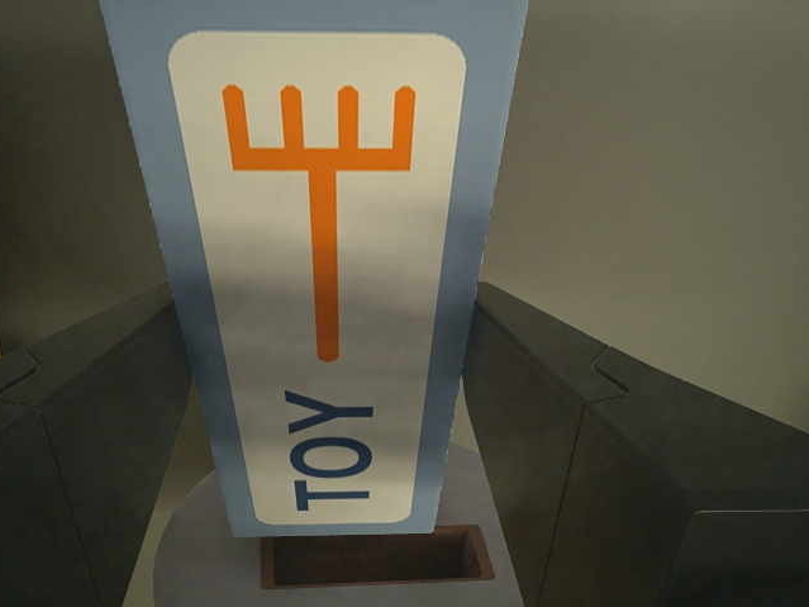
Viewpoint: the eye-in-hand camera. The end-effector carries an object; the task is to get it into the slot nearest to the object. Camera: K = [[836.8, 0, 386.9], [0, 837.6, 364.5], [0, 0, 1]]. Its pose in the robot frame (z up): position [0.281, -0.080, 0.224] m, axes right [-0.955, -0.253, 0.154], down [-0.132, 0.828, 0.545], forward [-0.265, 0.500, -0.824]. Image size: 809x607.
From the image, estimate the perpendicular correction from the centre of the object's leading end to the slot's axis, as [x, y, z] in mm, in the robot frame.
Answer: [-9.9, -1.8, 1.0]
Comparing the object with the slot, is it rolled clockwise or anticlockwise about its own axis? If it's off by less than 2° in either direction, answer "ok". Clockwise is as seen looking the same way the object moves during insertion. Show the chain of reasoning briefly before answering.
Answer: Across its leading end, its midline runs from (234, 512) to (431, 508)
Matched to the slot, that would run from (234, 518) to (431, 502)
So it's rolled about 4° clockwise
Final answer: Clockwise
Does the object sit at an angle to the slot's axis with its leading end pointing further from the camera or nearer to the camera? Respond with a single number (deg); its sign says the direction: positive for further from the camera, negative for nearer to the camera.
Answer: 20
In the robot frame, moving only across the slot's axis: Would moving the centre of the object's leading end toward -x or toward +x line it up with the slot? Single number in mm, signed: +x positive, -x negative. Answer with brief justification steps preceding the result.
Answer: Move to the right ≈ 10.1 mm, along [-0.97, -0.17, 0.18]
Move further from the camera ≈ 0.9 mm, along [-0.18, -0.03, -0.98]
x: 10.1 × -0.97 + 0.9 × -0.18 = -10.0 mm
Final answer: -10.0
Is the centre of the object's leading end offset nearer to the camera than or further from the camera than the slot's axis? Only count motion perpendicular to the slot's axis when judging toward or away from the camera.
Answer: Nearer
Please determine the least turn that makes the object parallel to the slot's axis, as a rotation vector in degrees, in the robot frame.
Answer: [19, 3, -5]
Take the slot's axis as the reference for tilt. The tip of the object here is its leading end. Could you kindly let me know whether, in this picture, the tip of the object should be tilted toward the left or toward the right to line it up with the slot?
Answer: The tip should be tilted toward the left.
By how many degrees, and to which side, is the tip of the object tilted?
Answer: 2° to the right
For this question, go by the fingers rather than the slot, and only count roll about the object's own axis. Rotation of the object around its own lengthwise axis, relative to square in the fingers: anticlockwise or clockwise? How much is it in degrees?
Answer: 0°
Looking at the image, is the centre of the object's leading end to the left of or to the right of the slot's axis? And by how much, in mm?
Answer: Left, 10.1 mm
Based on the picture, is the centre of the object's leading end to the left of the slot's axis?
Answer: Yes
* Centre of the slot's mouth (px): (376, 555)
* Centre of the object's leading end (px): (333, 510)
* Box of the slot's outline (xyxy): [272, 527, 483, 585]
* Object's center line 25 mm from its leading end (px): (331, 449)
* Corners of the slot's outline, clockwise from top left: (272, 533), (468, 527), (483, 577), (274, 585)
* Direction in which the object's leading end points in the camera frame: [-0.04, 0.60, 0.80]
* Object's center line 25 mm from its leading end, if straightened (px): (339, 416)
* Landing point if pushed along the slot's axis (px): (330, 554)
